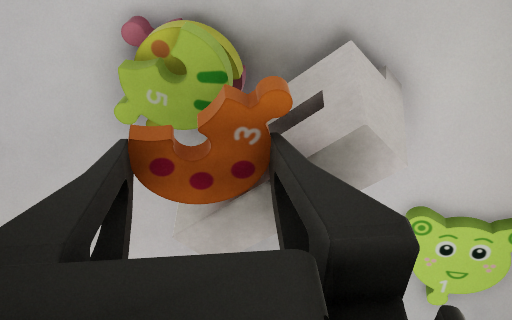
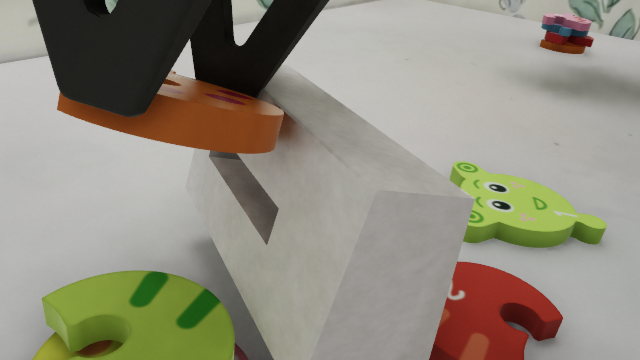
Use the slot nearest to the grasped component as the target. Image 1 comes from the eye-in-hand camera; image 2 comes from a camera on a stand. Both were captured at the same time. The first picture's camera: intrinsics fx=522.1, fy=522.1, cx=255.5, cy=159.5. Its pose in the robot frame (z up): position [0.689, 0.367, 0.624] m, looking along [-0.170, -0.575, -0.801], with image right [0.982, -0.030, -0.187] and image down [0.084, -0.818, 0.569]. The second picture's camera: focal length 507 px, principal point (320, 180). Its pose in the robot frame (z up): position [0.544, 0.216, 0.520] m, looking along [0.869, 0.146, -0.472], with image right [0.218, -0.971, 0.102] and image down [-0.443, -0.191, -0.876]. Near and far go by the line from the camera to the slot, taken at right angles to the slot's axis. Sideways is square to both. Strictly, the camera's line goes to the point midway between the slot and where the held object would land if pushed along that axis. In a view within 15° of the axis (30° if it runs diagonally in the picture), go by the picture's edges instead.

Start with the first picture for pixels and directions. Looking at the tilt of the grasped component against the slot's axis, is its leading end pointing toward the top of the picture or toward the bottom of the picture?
down
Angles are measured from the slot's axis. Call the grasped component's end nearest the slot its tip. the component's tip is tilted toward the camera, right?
no
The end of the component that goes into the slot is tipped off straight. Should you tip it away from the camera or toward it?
toward
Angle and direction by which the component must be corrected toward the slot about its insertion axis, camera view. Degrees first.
9° clockwise
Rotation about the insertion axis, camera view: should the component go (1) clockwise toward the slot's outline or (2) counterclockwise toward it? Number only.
1
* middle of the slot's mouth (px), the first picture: (271, 131)
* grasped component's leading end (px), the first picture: (241, 185)
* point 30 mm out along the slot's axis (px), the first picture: (217, 84)
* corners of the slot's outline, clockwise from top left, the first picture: (226, 152), (322, 89), (324, 107), (224, 169)
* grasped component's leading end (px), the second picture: (274, 124)
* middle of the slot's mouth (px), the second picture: (238, 178)
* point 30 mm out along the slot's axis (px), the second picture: (123, 168)
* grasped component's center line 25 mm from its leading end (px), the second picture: (166, 100)
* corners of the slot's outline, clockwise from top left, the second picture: (216, 126), (278, 208), (267, 245), (208, 156)
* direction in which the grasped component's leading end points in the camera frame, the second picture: [0.89, 0.16, 0.43]
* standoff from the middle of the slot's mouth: 1.3 mm
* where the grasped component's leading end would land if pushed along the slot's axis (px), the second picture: (279, 125)
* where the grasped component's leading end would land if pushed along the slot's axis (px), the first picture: (243, 187)
